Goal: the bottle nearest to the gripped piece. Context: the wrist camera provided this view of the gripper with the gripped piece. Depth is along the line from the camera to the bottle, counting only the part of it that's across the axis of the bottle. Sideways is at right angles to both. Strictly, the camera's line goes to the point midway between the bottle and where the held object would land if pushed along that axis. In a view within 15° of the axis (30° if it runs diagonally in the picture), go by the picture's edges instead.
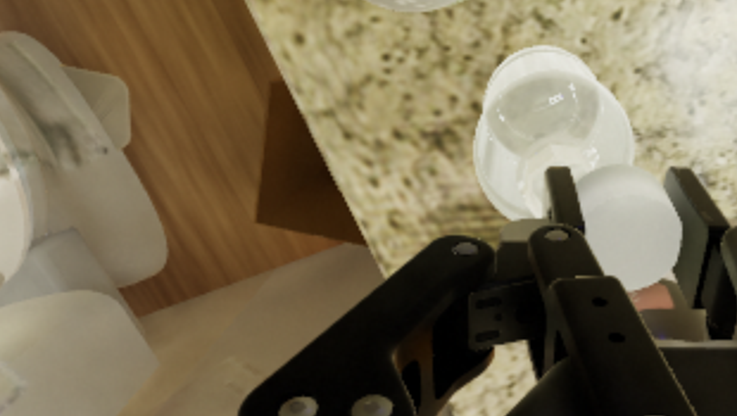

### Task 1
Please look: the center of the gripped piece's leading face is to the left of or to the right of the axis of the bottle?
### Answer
Right

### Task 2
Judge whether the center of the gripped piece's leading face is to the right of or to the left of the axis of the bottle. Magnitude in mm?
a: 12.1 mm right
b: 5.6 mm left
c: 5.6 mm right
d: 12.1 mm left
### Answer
a

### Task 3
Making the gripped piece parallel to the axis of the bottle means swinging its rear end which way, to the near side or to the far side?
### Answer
Near side

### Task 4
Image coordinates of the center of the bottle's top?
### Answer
[562, 193]

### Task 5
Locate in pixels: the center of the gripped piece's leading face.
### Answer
[614, 212]

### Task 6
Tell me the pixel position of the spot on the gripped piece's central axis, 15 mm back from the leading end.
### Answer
[624, 239]

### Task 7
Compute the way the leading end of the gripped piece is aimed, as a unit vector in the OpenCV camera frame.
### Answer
[0.00, -0.48, 0.88]

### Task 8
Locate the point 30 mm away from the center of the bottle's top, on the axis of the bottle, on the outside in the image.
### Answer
[571, 230]

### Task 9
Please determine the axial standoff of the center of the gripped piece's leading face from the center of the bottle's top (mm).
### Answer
18.9 mm

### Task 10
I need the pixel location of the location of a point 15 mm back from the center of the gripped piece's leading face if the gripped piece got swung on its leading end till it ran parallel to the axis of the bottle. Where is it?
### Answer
[623, 233]
